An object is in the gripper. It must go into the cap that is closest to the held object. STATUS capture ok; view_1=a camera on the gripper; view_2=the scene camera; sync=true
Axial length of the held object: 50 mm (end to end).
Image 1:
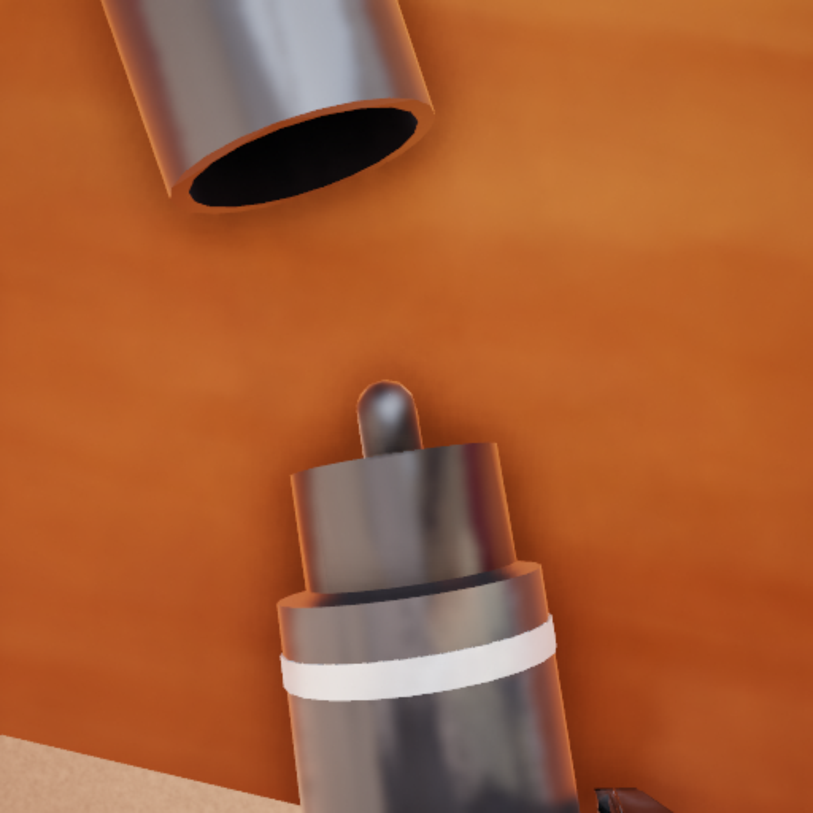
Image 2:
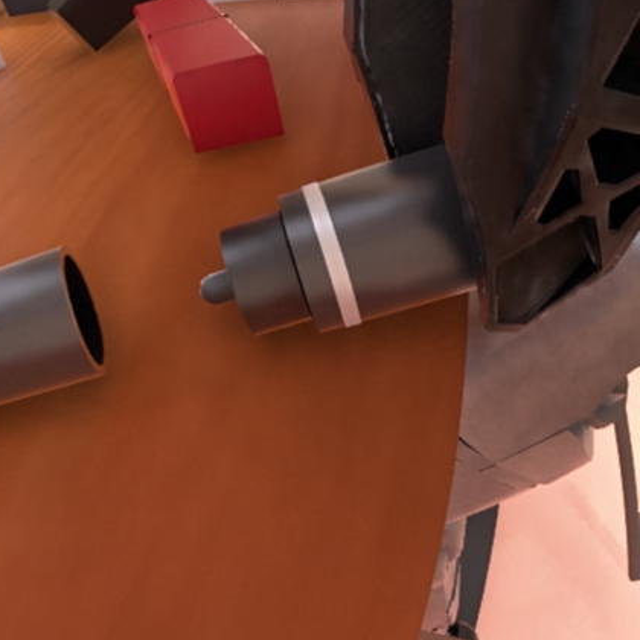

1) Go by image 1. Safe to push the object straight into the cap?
Not yet. Swing the object's rear end 11° right and 9° away from the camera, pivoting on its leading end. Shift the object 4 mm toward the camera. Then push it straight in.
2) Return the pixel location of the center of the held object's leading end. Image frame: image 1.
[381, 380]
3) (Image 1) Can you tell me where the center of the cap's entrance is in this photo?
[305, 161]
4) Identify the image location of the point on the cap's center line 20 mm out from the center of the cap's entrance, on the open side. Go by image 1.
[389, 408]
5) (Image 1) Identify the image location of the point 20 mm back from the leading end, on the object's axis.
[416, 628]
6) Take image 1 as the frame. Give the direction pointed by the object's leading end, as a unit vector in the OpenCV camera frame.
[-0.14, -0.98, 0.12]
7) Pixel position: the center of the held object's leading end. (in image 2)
[200, 294]
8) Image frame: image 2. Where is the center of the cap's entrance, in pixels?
[84, 309]
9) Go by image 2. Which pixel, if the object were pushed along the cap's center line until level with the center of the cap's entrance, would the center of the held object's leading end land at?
[93, 327]
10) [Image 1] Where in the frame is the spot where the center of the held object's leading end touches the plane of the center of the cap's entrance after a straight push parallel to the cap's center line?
[311, 173]
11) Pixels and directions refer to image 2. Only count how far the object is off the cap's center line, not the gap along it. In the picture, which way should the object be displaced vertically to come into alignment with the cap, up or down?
Up
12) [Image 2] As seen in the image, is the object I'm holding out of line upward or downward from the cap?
downward
